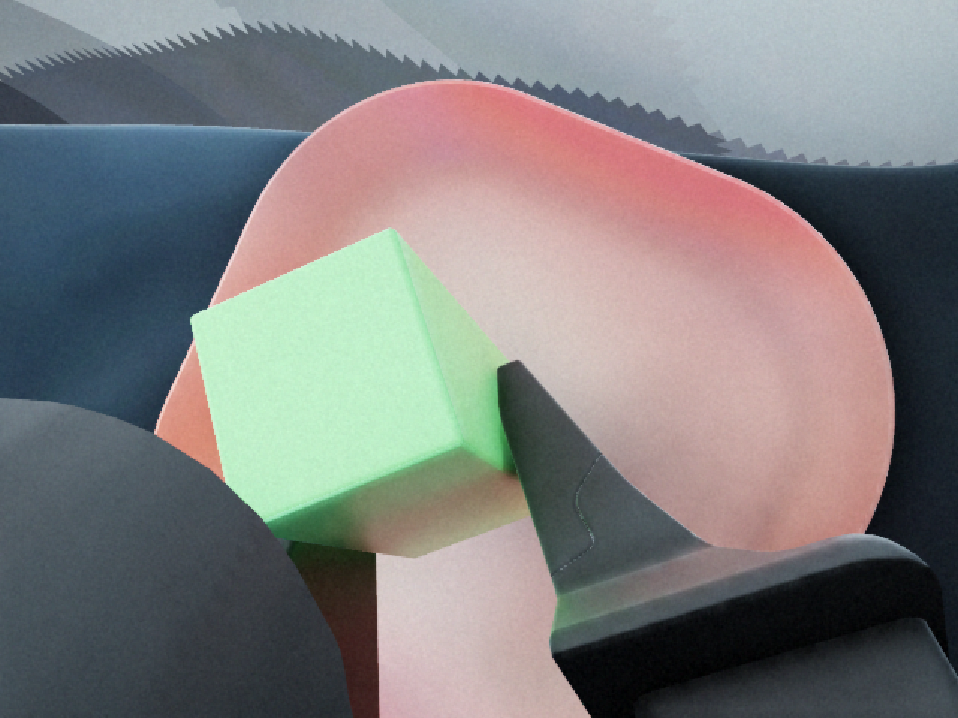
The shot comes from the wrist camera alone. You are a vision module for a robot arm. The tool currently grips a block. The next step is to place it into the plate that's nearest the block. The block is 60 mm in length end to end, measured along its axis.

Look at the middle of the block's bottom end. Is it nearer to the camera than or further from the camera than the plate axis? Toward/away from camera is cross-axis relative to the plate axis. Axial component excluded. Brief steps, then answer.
Leading end at [461, 457], plate at [468, 455]
Gap along the axis ≈ 7.5 mm
Pushed straight in, it lands at [474, 455]
Its miss has a component of 6.0 px nearer to the camera
Scale that way ≈ 4.98 px/mm
Offset = 6.0 / 4.98 = 1.2 mm
So: Nearer
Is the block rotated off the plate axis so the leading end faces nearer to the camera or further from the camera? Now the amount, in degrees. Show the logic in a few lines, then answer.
Leading end at [461, 457]
50 mm back along its center line: [349, 394]
If it were straight, that would be at [331, 477]
The difference has a component of 24.4 px nearer to the camera
At about 7.16 px/mm, that's 24.4 / 7.16 = 3.4 mm
Its rear end leans asin(3.4 / 50) = 4° that way, so its leading end points further from the camera
So: Further, 4°
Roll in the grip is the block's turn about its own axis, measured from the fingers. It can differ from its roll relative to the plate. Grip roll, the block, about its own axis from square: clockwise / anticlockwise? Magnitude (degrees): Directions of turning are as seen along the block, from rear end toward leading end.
Anticlockwise, 2°
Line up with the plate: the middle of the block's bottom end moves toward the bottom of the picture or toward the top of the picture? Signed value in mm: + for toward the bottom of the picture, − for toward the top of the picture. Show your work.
Leading end at [461, 457], plate at [468, 455]
Gap along the axis ≈ 7.5 mm
Pushed straight in, it lands at [474, 455]
Its miss has a component of 1.7 px toward the bottom of the picture
Scale that way ≈ 5.28 px/mm
Offset = 1.7 / 5.28 = 0.3 mm
So: -0.3
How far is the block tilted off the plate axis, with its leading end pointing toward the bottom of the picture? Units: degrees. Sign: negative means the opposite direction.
12
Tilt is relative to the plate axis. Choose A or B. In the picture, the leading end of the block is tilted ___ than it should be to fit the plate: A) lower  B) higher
A
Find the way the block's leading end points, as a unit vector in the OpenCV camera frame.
[0.27, 0.27, 0.93]
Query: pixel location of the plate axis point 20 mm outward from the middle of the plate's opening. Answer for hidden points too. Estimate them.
[430, 460]
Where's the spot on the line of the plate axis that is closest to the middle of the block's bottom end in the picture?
[455, 456]
